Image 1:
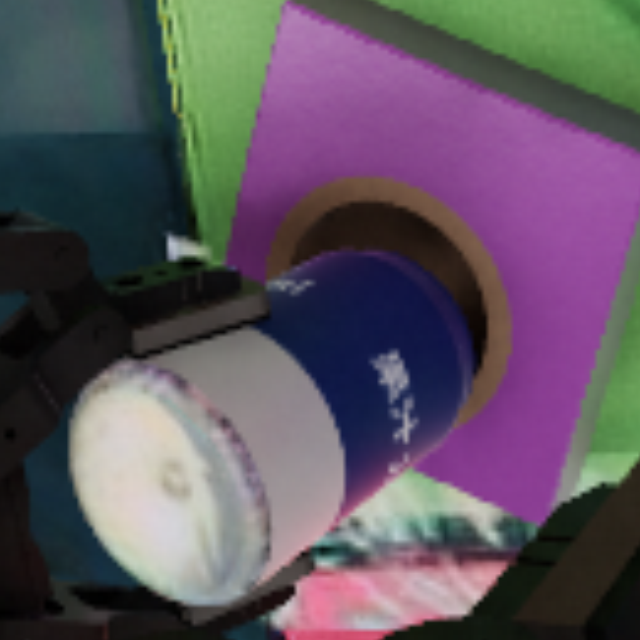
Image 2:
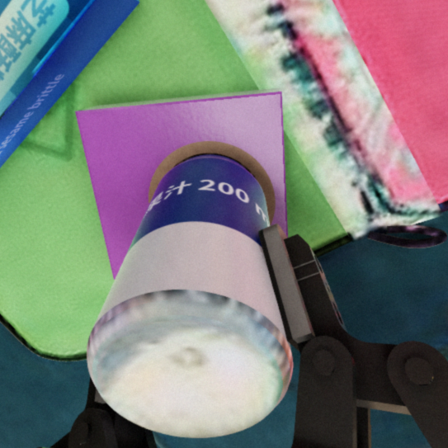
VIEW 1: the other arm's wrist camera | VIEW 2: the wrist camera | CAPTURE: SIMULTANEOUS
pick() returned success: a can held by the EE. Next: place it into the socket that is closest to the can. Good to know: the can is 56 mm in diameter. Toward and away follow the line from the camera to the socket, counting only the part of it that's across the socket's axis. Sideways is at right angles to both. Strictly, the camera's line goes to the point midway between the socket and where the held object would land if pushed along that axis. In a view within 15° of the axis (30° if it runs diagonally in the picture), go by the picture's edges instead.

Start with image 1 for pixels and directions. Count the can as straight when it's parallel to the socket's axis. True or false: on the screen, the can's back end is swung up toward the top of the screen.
True
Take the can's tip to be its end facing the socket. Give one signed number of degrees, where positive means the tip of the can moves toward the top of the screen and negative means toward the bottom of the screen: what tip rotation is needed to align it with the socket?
5
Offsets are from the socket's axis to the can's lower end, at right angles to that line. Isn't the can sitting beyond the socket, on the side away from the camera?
No
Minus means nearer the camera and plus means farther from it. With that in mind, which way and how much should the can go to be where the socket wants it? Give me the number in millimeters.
+2 mm
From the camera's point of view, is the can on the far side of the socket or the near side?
The near side
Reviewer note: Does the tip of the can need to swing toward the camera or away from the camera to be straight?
The tip needs to swing 6° away from the camera.
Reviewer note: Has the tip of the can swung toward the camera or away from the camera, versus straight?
The tip has swung 6° toward the camera.
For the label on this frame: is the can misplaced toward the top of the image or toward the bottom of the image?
Bottom
